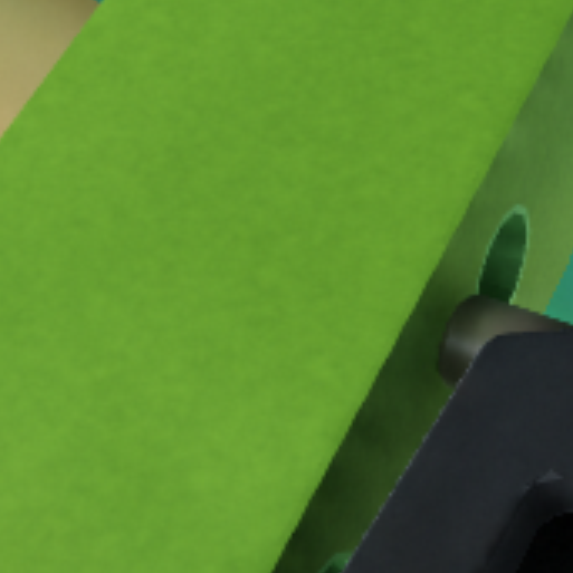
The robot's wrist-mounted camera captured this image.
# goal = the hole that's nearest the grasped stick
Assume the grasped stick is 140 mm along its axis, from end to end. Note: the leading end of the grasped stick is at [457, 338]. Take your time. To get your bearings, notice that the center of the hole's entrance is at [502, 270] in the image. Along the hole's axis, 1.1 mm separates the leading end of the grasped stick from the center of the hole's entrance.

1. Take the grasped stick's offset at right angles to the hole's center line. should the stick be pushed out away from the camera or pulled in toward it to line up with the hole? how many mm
pushed out away from the camera, 9.6 mm
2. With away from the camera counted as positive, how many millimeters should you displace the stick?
9.6 mm
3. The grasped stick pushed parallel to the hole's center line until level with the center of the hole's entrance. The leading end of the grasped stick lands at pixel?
[445, 334]
